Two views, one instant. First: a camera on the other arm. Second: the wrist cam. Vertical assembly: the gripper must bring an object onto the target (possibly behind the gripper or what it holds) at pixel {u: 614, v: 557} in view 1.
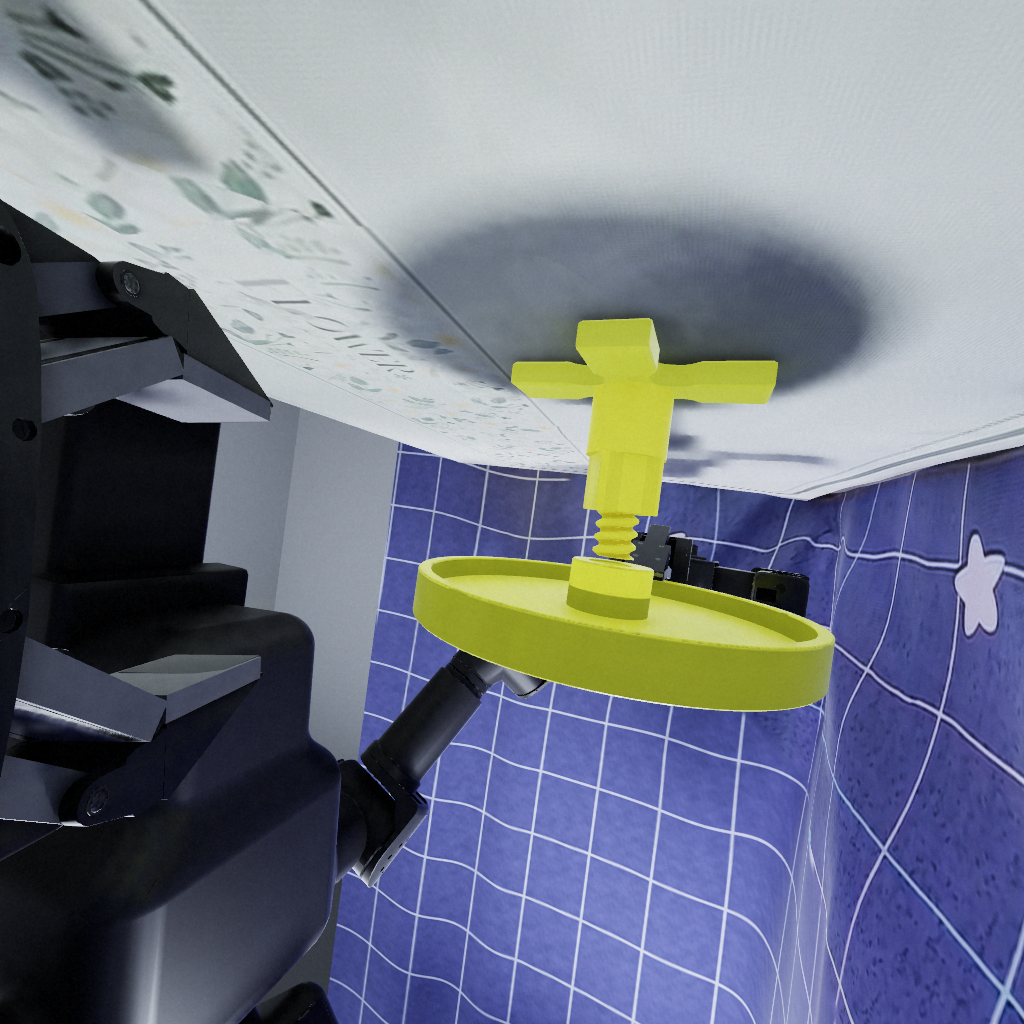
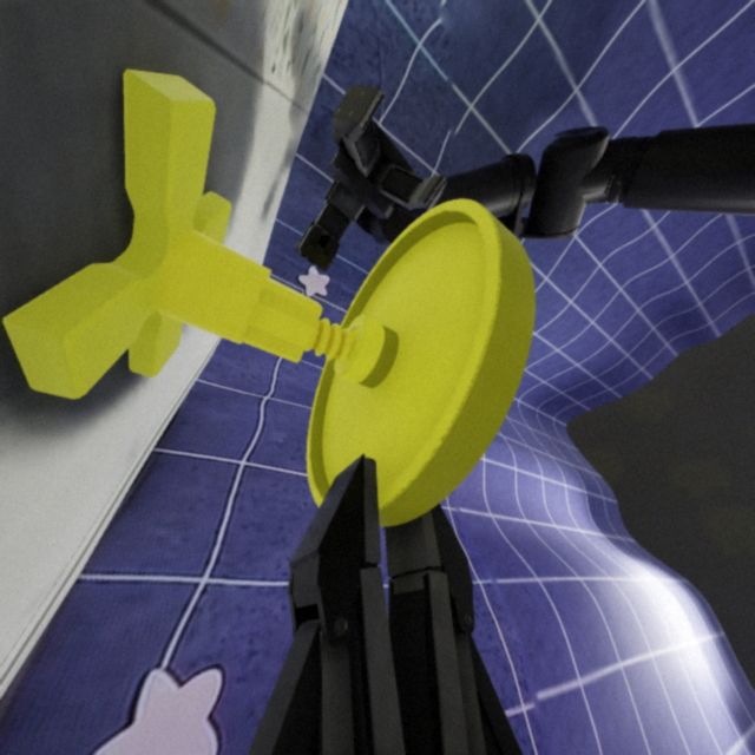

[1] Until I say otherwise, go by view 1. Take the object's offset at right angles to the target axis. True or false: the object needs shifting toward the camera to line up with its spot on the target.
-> False
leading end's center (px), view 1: (612, 563)
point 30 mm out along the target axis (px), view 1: (607, 613)
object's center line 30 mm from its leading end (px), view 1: (604, 621)
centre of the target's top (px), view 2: (344, 350)
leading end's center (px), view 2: (348, 344)
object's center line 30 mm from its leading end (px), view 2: (387, 362)
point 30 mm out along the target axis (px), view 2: (385, 368)
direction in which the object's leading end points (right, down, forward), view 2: [-0.84, -0.34, -0.42]
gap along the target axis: 3 mm
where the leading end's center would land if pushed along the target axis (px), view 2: (344, 343)
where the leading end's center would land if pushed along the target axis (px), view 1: (613, 557)
